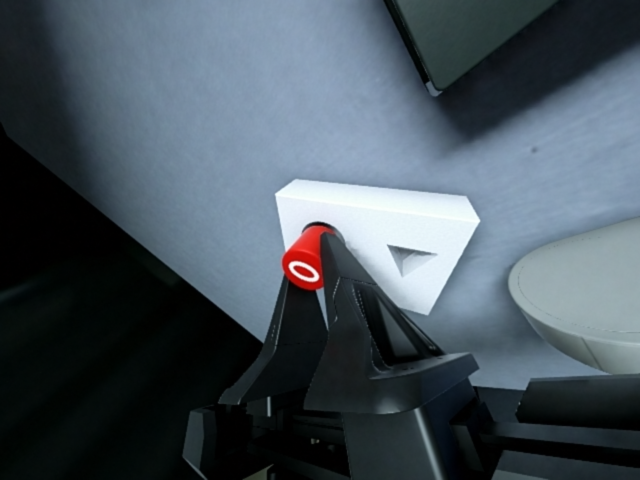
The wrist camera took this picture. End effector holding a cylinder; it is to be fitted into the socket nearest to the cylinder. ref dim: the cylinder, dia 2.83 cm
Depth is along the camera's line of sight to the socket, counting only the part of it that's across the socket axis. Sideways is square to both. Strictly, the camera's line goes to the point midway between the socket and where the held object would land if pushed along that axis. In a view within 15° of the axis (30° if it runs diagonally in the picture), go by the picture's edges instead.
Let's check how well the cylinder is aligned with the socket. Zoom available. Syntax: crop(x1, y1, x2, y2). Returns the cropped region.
crop(280, 200, 380, 300)
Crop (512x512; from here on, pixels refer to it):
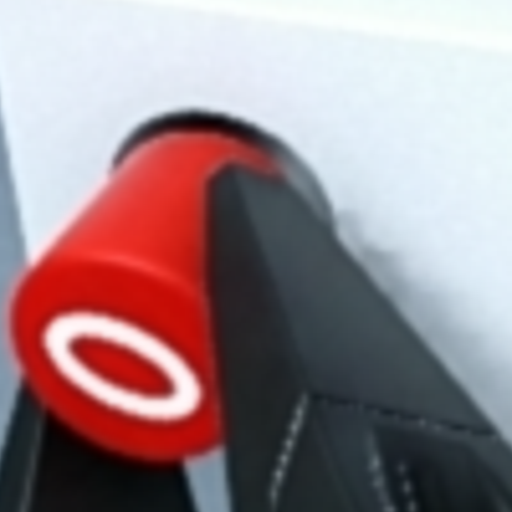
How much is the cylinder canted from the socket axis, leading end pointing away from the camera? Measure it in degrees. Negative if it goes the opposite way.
4
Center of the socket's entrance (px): x=218, y=215
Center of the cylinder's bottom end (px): x=212, y=227
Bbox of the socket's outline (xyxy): [108, 109, 336, 308]
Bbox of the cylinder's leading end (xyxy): [113, 128, 319, 316]
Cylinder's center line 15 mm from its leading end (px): x=169, y=294
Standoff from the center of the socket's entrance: 3 mm
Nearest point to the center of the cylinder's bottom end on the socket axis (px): x=210, y=228
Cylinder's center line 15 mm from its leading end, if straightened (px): x=168, y=301
